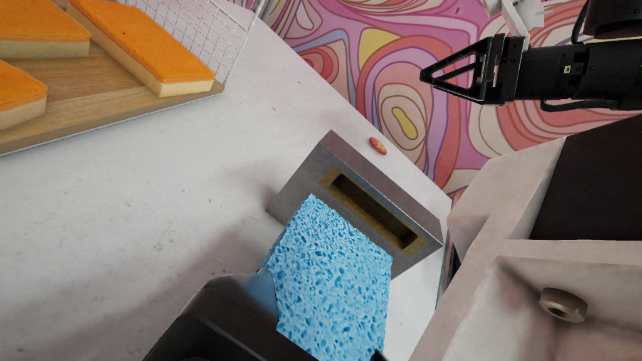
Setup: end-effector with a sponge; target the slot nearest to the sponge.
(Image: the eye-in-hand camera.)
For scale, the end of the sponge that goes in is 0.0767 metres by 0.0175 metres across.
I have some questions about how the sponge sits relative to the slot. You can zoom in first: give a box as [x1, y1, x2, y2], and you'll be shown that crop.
[220, 61, 520, 361]
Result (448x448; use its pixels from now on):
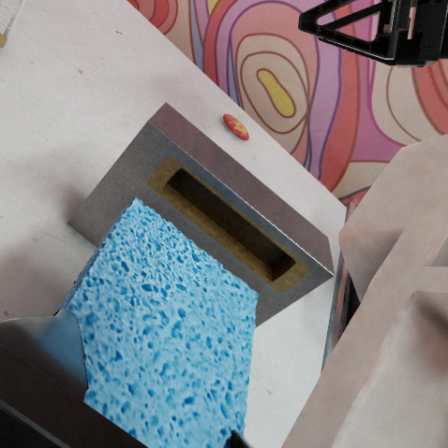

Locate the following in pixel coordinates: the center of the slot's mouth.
(228, 226)

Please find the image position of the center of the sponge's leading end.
(188, 252)

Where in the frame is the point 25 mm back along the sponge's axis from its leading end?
(176, 289)

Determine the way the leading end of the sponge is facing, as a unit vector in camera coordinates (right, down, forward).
[0.29, -0.48, 0.83]

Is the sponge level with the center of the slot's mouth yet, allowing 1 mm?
no

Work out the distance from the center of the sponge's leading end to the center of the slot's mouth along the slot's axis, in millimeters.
23

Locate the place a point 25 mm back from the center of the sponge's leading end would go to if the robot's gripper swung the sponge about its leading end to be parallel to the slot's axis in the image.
(177, 286)

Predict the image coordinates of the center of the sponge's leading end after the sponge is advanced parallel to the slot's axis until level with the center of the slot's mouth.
(197, 227)

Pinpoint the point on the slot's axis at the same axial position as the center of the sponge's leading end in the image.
(222, 251)

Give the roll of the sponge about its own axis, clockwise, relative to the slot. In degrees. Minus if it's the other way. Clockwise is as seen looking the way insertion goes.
+1

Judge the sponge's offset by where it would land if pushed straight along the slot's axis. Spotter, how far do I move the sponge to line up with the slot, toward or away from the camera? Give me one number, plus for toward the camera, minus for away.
+6 mm

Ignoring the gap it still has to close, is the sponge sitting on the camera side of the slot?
No

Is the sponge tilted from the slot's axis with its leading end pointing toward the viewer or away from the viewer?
toward

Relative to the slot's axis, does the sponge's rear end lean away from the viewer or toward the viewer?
away

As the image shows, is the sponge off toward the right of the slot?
No
